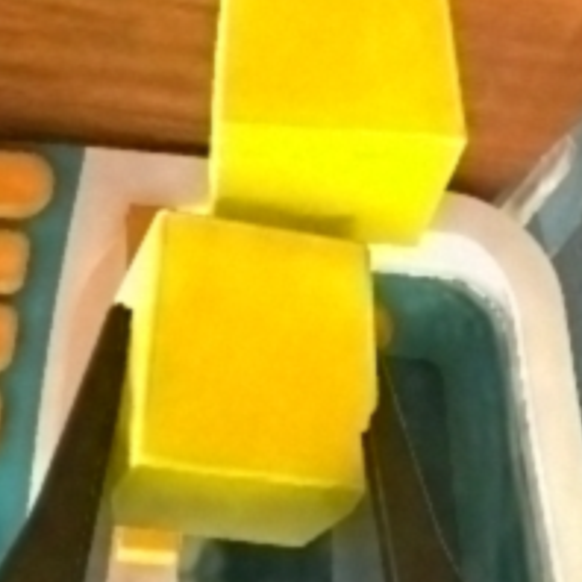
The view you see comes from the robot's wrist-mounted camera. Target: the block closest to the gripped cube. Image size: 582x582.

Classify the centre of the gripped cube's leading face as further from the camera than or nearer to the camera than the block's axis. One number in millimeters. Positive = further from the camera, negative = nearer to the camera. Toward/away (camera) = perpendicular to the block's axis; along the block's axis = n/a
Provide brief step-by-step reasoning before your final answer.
Leading end at (237, 269), block at (326, 192)
Gap along the axis ≈ 3.3 mm
Pushed straight on, it lands at (238, 246)
Its miss has a component of 55.8 px further from the camera
Scale that way ≈ 3.47 px/mm
Offset = 55.8 / 3.47 = 16.1 mm
Answer: 16.1

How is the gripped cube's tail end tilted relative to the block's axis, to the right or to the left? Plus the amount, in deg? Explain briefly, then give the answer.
Leading end at (237, 269)
20 mm back along its center line: (230, 425)
If it were straight, that would be at (230, 424)
The difference has a component of 0.4 px to the left
At about 7.96 px/mm, that's 0.4 / 7.96 = 0.1 mm
Its tail end leans asin(0.1 / 20) = 0° that way
Answer: 0°

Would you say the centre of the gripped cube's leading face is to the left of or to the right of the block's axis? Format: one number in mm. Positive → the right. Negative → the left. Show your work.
Leading end at (237, 269), block at (326, 192)
Gap along the axis ≈ 3.3 mm
Pushed straight on, it lands at (238, 246)
Its miss has a component of 87.7 px to the left
Scale that way ≈ 7.38 px/mm
Offset = 87.7 / 7.38 = 11.9 mm
Answer: -11.9

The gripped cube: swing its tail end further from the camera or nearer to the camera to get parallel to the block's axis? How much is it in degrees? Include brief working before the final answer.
If it were straight, the gripped cube would be seen about 66° from end-on
It's seen about 67° from end-on
Its tail end leans 67 - 66 = 1° further from the camera, so its leading end points nearer to the camera
Answer: nearer, 1°

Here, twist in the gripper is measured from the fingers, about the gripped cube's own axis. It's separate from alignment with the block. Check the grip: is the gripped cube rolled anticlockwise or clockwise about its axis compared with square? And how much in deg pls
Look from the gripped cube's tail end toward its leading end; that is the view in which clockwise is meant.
clockwise, 12°

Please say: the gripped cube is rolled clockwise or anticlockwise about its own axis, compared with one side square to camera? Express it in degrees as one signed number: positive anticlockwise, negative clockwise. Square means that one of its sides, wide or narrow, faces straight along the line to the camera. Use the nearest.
-15

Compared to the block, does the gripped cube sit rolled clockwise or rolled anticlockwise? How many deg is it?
clockwise, 12°

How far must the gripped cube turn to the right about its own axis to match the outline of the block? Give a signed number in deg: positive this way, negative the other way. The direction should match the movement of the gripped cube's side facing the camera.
-12

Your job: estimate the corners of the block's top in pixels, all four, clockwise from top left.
(213, 124), (470, 142), (422, 250), (203, 235)

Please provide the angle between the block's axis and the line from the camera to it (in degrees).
62°

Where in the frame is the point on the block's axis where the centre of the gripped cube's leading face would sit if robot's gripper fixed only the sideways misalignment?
(327, 216)
